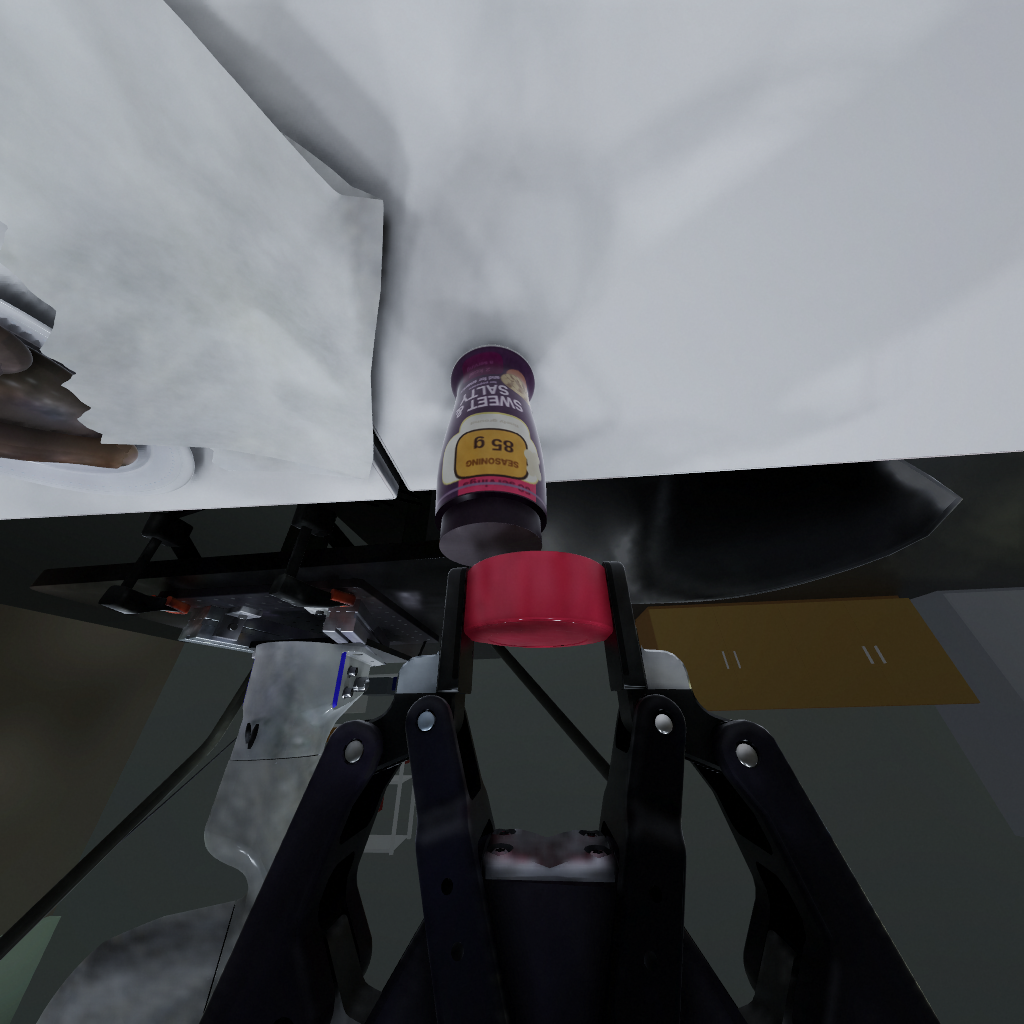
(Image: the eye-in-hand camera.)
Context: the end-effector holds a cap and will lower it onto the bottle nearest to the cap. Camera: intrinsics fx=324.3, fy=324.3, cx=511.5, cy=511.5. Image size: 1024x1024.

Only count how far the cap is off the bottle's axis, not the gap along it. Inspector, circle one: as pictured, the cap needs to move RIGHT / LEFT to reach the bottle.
Left
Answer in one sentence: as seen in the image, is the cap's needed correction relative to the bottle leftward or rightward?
Its needed correction is leftward.
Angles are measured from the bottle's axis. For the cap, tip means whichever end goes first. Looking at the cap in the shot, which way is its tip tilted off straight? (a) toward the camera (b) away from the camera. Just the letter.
a
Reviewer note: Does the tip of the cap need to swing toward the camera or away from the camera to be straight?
The tip needs to swing 2° away from the camera.
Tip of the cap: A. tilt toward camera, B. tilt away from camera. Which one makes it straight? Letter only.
B
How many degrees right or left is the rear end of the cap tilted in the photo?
2° left.
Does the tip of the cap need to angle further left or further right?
Further left
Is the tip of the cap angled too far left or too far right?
Too far right
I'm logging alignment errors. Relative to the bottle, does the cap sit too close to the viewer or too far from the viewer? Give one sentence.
It sits too close to the viewer.
